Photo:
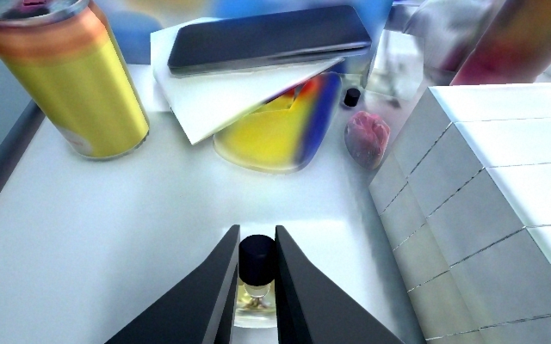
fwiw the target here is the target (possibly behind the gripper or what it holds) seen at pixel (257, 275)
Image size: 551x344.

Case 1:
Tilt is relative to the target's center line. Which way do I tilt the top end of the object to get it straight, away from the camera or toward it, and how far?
Toward the camera, 32.9 degrees
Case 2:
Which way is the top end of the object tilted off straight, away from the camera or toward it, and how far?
Away from the camera, 32.9 degrees
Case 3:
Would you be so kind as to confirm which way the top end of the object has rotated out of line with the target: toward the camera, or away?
Away
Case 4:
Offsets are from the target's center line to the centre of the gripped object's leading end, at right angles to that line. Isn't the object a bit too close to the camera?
Yes
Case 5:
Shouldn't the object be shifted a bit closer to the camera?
No
